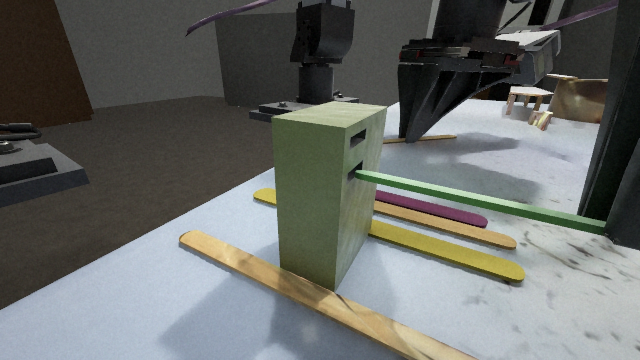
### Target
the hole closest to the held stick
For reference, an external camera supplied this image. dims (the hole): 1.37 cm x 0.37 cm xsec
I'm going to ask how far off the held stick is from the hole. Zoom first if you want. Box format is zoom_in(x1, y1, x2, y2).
zoom_in(330, 90, 520, 280)
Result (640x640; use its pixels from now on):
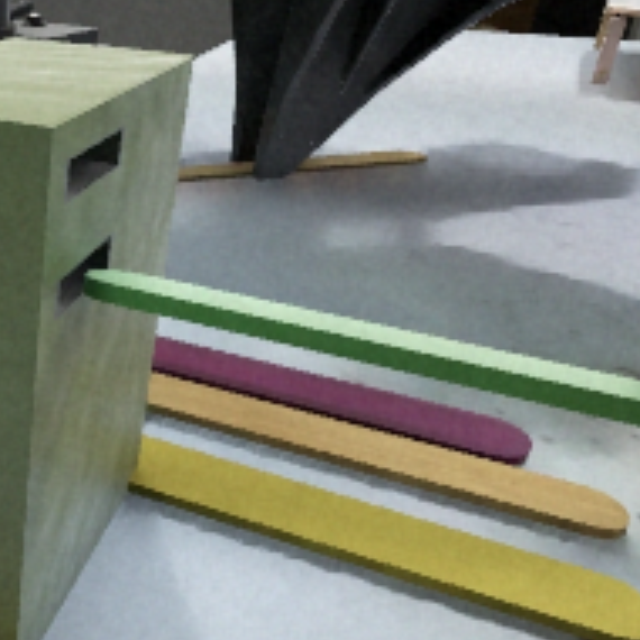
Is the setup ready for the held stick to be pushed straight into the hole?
No. Turn the held stick 16° anticlockwise, as seen from its back end. Then guide it straight in.
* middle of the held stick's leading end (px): (88, 279)
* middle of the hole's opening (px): (85, 274)
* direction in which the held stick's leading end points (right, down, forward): [-0.87, -0.22, 0.44]
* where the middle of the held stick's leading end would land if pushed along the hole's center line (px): (86, 279)
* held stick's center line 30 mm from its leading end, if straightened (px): (433, 355)
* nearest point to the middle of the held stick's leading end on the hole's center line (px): (88, 275)
